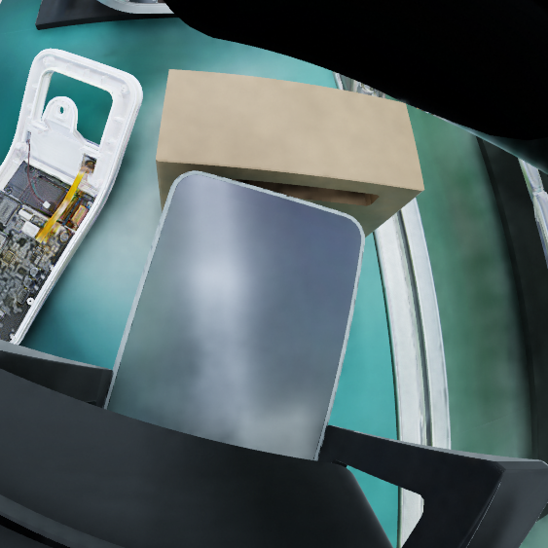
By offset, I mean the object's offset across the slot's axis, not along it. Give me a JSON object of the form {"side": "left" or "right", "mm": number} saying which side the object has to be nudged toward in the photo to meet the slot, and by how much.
{"side": "right", "mm": 7}
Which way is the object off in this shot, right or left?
It's off to the left.
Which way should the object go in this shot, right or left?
It should go right.
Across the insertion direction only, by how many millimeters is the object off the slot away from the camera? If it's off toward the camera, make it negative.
-13 mm
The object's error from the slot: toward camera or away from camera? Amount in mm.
Toward camera, 13 mm.
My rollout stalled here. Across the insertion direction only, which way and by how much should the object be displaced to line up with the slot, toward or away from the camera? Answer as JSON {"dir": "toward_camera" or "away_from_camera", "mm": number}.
{"dir": "away_from_camera", "mm": 13}
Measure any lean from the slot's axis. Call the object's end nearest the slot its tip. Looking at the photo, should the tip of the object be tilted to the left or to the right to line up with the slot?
To the left.
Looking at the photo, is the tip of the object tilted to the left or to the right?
To the right.
